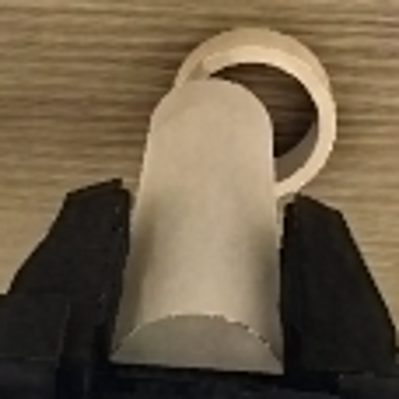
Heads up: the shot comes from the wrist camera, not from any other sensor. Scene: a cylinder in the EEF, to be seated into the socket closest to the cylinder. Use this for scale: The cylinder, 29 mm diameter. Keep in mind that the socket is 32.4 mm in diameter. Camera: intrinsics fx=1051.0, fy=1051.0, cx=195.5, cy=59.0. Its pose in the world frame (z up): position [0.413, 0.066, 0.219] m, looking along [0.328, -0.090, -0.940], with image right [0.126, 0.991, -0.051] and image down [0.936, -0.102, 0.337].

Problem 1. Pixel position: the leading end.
[210, 133]

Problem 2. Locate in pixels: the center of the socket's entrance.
[251, 126]

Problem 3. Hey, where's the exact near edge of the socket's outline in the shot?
[255, 62]

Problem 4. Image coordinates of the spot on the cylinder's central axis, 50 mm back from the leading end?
[203, 249]

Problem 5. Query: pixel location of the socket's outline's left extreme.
[183, 122]

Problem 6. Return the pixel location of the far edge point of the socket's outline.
[248, 187]

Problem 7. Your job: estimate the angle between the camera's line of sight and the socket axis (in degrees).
23 degrees

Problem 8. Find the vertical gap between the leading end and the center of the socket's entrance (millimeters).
5.4 mm

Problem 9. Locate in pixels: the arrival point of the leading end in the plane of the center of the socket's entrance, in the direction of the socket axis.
[211, 124]

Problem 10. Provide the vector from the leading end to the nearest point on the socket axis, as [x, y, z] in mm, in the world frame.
[1.4, 9.6, 0.0]

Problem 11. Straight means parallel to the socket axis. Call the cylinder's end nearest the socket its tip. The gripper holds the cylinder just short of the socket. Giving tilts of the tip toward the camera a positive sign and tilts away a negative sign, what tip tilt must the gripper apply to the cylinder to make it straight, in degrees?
-3°

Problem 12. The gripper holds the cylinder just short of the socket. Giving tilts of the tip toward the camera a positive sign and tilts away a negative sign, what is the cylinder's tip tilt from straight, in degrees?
+3°

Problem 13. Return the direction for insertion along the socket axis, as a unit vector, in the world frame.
[0.00, 0.00, -1.00]
